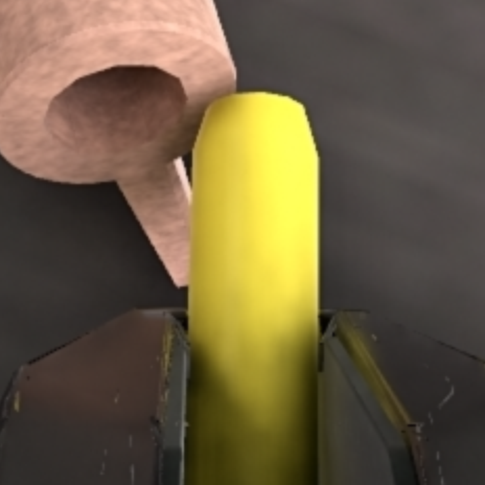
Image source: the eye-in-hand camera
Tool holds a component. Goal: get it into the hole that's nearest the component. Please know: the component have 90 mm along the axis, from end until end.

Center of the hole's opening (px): (116, 111)
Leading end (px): (256, 112)
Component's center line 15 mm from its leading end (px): (253, 329)
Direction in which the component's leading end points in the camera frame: [0.00, -0.94, 0.34]
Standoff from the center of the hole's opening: 1 mm
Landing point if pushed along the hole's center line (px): (251, 96)
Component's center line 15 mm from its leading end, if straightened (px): (318, 302)

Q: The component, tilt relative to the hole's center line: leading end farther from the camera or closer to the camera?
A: Closer

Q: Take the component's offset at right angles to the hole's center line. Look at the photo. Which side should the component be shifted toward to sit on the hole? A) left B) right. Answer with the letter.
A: A

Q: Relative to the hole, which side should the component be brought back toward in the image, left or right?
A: Left

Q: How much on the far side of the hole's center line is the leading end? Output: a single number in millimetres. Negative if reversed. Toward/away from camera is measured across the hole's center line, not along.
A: +3

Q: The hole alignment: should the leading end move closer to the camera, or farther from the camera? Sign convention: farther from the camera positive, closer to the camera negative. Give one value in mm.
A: -3

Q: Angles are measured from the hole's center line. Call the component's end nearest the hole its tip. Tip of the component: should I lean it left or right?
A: Left.
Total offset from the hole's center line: 9 mm
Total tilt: 20.0 degrees
